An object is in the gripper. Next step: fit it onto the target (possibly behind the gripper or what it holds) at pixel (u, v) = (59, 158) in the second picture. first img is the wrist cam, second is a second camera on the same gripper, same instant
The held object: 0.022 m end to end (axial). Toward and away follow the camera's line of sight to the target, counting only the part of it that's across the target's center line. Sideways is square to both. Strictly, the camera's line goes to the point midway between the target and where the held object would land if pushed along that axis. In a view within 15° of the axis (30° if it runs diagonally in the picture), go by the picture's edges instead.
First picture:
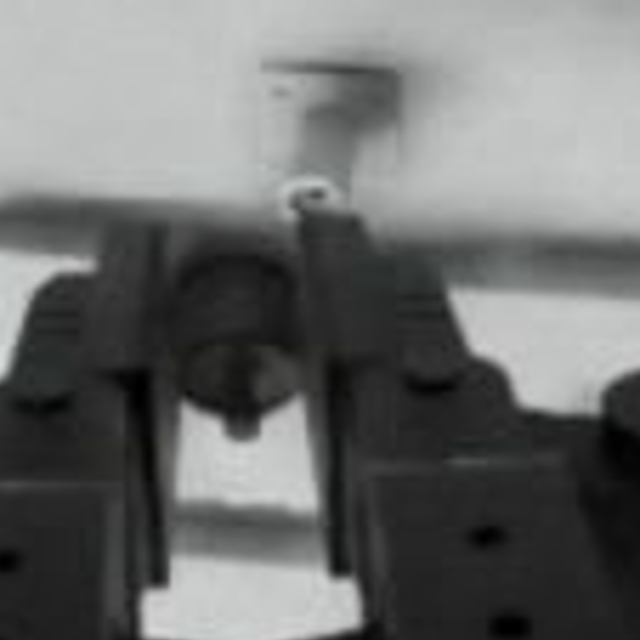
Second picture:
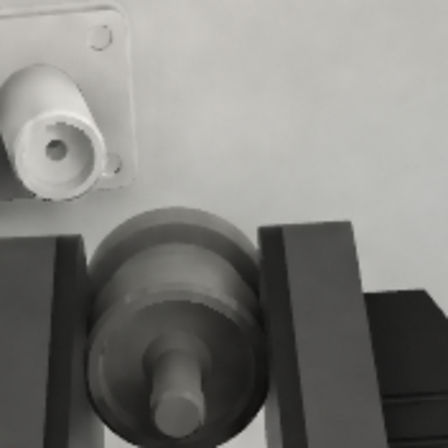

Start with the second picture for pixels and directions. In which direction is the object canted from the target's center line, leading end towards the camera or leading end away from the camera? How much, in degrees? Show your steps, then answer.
Leading end at (176, 293)
20 mm back along its center line: (177, 403)
If it were straight, that would be at (229, 402)
The difference has a component of 18.4 px towards the camera
At about 12.76 px/mm, that's 18.4 / 12.76 = 1.4 mm
Its back end leans asin(1.4 / 20) = 4° that way, so its leading end points away from the camera
So: away, 4°

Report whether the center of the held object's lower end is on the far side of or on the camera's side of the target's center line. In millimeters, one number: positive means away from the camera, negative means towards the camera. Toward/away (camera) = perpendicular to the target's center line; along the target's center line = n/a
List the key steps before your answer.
The second picture: leading end at (176, 293), target at (59, 158)
The first picture: leading end at (235, 279), target at (314, 204)
Let g be the gap along the axis, d the offset away from the second picture's camera, and s the offset to the right in the second picture
s ≈ 4.2 mm
In the second picture it looks 13.2 mm out along the axis: 0.33 g + 0.94 d - 0.04 s = 13.2
In the first picture it looks 9.6 mm out along the axis: 0.65 g - 0.68 d + 0.34 s = 9.6
Solving: g = 20.1 mm, d = 7.2 mm
So: 7.2
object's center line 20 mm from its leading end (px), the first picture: (241, 417)
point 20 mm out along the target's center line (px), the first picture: (294, 318)
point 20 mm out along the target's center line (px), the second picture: (92, 238)
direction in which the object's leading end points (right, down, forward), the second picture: [-0.03, -0.45, 0.89]
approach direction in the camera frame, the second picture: [-0.21, -0.45, 0.87]
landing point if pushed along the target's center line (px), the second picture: (135, 208)
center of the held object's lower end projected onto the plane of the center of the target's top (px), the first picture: (261, 165)
